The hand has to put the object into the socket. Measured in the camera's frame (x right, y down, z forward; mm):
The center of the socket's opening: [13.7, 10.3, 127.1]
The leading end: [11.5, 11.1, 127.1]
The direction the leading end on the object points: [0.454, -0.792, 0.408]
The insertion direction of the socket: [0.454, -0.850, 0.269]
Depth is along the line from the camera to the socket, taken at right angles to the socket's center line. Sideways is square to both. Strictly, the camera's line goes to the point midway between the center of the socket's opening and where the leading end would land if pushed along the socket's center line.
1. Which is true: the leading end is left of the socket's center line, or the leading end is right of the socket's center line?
Left

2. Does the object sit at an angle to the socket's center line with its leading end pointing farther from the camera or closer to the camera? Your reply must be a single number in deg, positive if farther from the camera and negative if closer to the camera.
9

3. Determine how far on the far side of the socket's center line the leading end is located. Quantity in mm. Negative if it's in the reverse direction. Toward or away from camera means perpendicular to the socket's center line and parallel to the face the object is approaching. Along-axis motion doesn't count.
0.2
